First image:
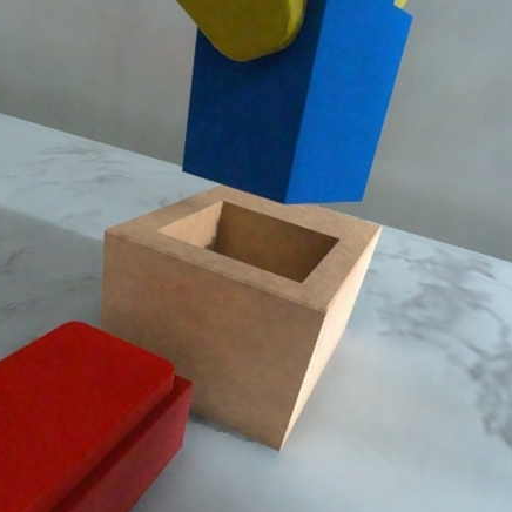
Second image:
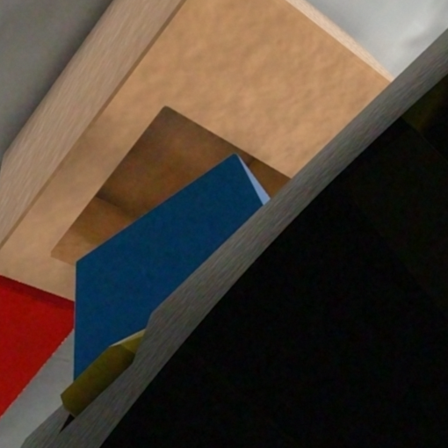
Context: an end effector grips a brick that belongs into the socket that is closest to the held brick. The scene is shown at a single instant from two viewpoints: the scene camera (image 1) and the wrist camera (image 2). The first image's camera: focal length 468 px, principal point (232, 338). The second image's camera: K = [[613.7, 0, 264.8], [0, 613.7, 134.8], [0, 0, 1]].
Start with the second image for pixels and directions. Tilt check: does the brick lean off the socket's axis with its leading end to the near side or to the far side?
far side

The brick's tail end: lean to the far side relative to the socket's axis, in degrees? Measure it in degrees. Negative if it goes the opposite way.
-6

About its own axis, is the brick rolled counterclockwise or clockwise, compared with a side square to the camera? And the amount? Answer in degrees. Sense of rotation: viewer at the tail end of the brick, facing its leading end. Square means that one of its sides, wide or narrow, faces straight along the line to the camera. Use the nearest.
counterclockwise, 20°

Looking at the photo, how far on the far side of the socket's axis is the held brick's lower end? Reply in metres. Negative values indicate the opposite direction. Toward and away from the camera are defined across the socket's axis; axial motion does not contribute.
0.0004

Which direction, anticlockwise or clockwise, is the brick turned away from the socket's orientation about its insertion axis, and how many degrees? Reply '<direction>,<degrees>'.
clockwise,20

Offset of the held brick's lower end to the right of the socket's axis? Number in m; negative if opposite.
0.0016

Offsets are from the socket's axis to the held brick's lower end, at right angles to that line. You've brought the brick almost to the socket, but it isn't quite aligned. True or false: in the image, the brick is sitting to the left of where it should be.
False
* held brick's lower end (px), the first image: (273, 186)
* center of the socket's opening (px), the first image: (255, 235)
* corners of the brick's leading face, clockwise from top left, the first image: (180, 171), (265, 174), (362, 201), (284, 205)
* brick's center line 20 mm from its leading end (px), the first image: (291, 94)
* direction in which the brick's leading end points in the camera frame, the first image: [-0.16, 0.88, 0.44]
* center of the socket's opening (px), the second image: (187, 223)
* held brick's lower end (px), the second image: (208, 267)
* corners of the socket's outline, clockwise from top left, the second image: (164, 104), (317, 193), (205, 317), (47, 255)
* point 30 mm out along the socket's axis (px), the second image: (217, 347)
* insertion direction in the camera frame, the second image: [-0.25, -0.50, 0.83]
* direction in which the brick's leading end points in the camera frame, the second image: [-0.26, -0.40, 0.88]
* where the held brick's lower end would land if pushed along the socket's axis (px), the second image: (196, 222)
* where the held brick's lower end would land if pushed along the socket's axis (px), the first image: (262, 236)
